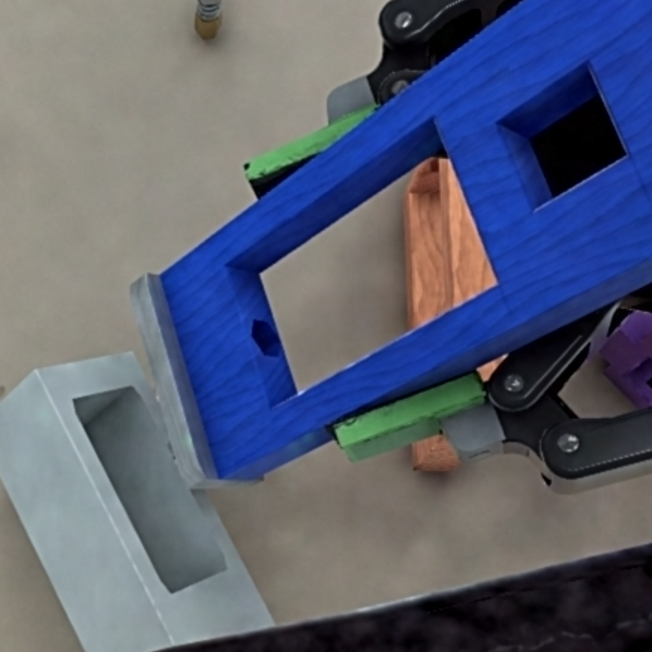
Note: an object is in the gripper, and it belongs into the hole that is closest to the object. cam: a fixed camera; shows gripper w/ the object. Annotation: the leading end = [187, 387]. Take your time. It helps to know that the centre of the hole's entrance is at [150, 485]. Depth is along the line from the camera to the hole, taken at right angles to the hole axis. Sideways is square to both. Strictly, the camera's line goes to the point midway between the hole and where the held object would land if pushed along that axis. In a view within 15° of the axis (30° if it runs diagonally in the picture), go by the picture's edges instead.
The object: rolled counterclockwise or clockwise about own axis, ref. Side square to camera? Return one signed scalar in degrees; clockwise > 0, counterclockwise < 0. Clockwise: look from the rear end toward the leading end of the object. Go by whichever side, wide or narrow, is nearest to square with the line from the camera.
25

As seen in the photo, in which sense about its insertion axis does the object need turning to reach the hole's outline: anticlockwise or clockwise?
anticlockwise

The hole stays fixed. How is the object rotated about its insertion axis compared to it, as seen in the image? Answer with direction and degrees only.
clockwise 13 degrees

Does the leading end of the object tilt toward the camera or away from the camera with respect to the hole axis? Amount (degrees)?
toward, 1°
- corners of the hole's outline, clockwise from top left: [68, 399], [135, 384], [230, 567], [168, 595]
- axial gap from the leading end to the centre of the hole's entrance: 29.6 mm
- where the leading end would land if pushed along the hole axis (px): [130, 431]
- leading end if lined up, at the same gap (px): [210, 443]
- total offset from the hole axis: 19.7 mm
